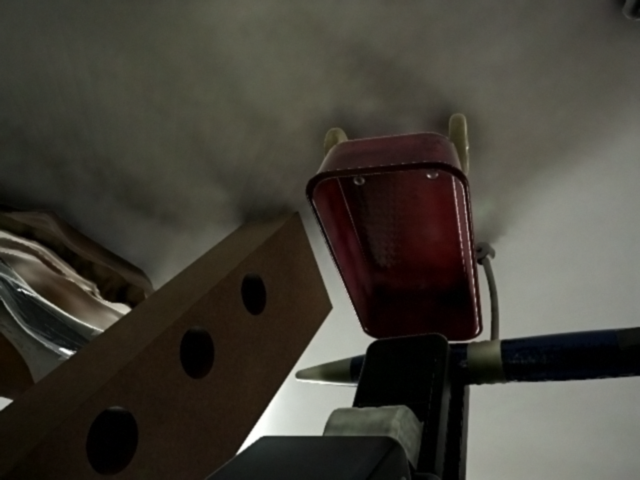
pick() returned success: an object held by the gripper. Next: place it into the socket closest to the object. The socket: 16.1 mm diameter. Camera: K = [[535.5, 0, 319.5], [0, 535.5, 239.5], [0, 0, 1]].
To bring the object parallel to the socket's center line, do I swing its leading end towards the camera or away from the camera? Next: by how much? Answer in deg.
0°
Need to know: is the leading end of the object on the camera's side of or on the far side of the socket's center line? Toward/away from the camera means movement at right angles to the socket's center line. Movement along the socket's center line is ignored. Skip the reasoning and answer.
far side
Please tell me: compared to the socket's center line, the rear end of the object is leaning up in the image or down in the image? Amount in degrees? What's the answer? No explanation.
0°
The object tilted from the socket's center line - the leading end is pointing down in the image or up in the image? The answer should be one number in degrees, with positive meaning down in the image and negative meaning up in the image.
0
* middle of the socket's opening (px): (197, 352)
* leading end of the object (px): (297, 375)
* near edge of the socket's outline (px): (179, 353)
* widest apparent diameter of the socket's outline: 53 px
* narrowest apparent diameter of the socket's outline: 34 px
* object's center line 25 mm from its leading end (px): (376, 370)
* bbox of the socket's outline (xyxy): [179, 326, 214, 379]
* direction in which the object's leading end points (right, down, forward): [-0.88, 0.17, 0.44]
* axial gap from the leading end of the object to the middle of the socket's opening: 30.3 mm
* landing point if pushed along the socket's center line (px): (214, 381)
